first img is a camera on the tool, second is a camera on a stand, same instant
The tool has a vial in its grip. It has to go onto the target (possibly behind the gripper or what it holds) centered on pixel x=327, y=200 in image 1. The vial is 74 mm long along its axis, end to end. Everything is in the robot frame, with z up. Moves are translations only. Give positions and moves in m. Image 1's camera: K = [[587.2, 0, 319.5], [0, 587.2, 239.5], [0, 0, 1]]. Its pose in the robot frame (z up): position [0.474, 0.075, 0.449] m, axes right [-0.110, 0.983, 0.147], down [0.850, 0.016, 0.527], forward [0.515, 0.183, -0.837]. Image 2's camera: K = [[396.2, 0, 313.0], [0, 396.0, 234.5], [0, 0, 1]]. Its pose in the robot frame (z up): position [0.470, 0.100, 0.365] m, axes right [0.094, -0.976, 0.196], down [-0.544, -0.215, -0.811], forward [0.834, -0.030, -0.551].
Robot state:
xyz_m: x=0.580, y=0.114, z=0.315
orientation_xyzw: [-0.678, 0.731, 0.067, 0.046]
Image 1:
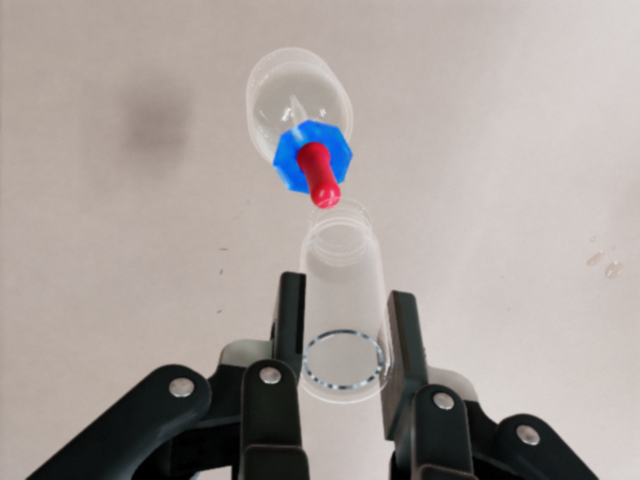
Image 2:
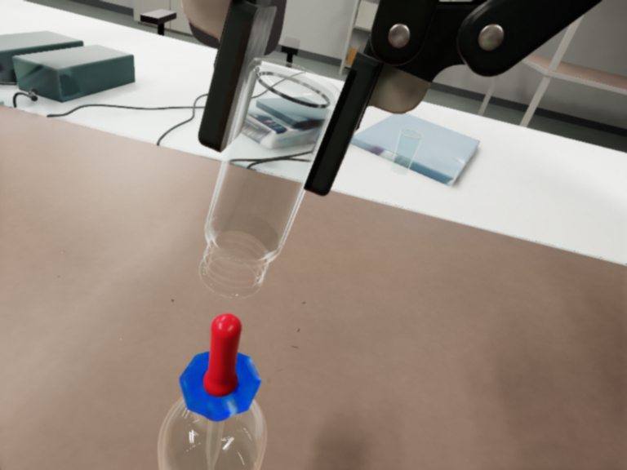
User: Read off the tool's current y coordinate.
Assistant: 0.114 m
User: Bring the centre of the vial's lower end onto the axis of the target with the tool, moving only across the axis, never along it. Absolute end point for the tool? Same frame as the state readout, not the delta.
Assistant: x=0.585, y=0.114, z=0.315
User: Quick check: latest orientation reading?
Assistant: [-0.678, 0.731, 0.067, 0.046]
